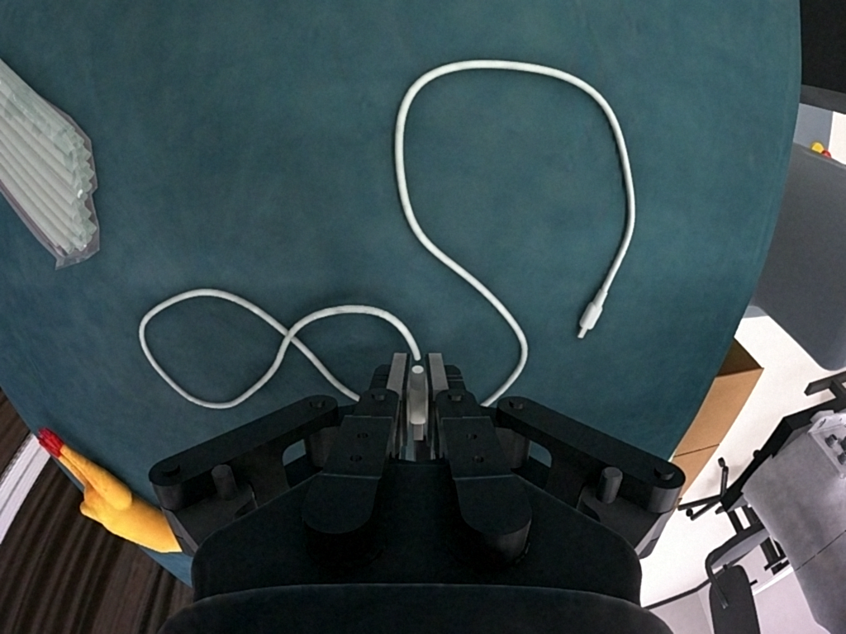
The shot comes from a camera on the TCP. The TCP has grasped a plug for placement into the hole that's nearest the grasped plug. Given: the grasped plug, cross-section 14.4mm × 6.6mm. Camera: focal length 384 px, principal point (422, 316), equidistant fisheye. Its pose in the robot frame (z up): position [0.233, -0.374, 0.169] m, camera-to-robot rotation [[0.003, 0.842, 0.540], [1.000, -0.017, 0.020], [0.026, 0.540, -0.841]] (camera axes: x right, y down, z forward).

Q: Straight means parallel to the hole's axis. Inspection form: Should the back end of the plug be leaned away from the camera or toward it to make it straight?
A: The back end should be leaned 5° away from the camera.

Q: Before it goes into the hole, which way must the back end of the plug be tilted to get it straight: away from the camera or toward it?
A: The back end must be tilted 5° away from the camera.

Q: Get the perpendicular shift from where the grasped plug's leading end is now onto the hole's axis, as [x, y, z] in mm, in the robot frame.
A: [0.0, 2.5, 0.2]

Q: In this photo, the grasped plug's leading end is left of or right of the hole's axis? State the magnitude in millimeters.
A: Left, 2.5 mm

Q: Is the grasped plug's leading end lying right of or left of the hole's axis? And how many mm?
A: Left, 2.5 mm

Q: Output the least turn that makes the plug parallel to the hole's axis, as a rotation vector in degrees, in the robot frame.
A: [0, -5, 1]

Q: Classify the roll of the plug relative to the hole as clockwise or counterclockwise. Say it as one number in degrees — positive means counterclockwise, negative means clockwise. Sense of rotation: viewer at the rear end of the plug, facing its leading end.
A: 0

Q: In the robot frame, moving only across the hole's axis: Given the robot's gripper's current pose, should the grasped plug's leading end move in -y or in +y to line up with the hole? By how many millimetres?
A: +y, 2.5 mm
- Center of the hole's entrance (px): (423, 448)
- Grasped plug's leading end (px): (417, 428)
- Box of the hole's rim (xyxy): [414, 435, 432, 462]
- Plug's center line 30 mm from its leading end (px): (417, 382)
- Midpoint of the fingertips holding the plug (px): (417, 382)
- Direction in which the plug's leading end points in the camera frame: [-0.01, 0.80, 0.61]
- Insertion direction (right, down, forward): [0.00, 0.84, 0.54]
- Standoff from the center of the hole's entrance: 14.3 mm
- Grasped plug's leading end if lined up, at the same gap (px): (423, 428)
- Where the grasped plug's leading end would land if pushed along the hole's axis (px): (418, 448)
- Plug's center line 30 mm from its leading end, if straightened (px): (416, 377)
